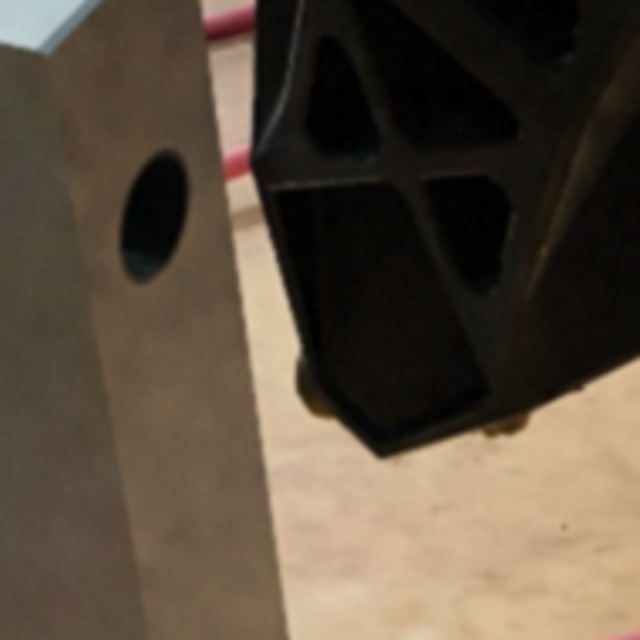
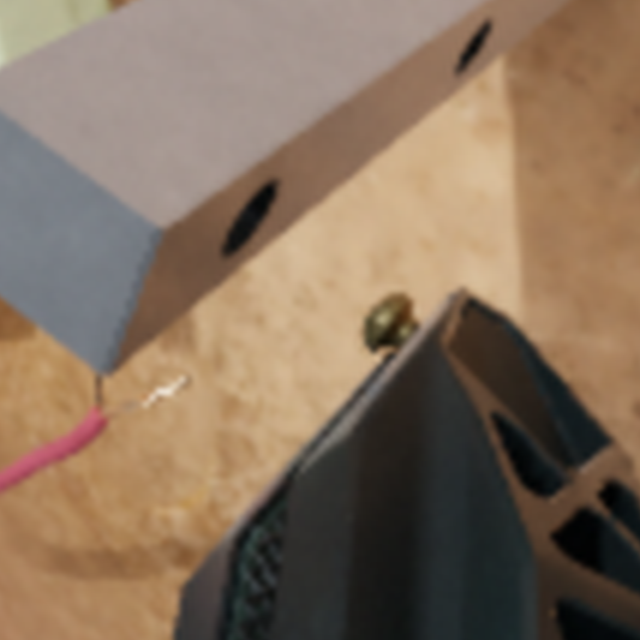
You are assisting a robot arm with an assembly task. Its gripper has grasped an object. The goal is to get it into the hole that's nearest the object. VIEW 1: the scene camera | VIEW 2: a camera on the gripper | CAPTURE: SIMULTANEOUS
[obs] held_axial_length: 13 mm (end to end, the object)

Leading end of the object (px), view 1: (306, 363)
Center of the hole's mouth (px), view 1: (155, 216)
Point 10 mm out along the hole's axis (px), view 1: (306, 254)
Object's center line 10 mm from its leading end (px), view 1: (467, 402)
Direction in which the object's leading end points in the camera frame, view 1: [-0.82, -0.17, 0.55]
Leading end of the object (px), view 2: (372, 311)
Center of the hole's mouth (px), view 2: (250, 218)
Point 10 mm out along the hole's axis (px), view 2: (349, 287)
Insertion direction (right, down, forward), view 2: [-0.82, -0.54, 0.17]
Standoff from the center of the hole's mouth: 11.7 mm
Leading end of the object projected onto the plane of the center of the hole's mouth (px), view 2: (261, 233)
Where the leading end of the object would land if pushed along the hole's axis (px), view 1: (129, 315)

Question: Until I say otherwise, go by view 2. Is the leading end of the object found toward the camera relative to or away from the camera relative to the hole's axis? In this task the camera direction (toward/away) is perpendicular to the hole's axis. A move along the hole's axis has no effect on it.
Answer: Away

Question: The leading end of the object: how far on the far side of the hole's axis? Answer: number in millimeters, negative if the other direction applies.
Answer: 5.9

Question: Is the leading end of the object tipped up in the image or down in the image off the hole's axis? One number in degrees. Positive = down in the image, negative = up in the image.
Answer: -1
